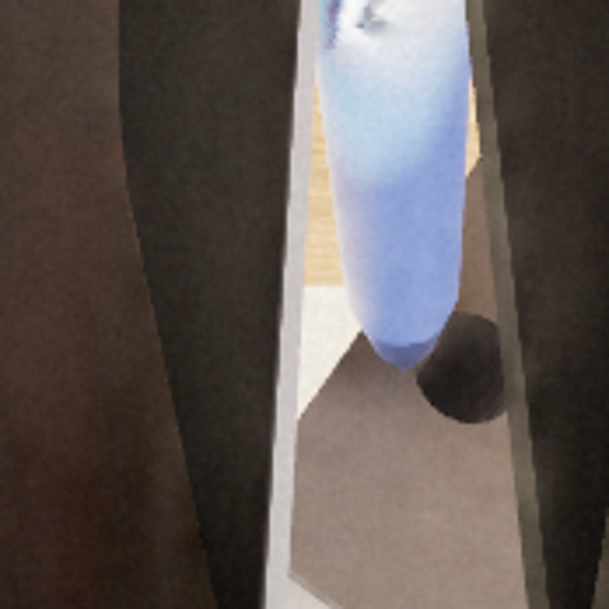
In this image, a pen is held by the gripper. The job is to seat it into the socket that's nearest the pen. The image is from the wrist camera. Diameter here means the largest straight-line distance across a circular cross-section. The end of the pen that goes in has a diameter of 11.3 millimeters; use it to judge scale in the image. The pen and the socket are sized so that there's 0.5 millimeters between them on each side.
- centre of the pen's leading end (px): (404, 359)
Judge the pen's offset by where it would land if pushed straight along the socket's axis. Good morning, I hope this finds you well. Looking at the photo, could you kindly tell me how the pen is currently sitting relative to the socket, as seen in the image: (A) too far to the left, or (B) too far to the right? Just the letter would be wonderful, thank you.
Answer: A
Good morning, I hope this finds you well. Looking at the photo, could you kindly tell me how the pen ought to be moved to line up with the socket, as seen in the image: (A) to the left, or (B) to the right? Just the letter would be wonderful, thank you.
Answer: B
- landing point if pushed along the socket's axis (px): (403, 360)
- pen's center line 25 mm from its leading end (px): (401, 268)
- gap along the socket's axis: 1 mm
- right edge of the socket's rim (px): (522, 372)
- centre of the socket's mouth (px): (468, 367)
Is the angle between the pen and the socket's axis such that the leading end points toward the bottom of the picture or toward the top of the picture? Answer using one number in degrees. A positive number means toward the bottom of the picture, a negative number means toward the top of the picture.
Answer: -2
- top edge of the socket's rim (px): (468, 312)
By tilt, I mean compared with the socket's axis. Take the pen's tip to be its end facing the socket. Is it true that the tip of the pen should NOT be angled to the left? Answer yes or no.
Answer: no
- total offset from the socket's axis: 7 mm
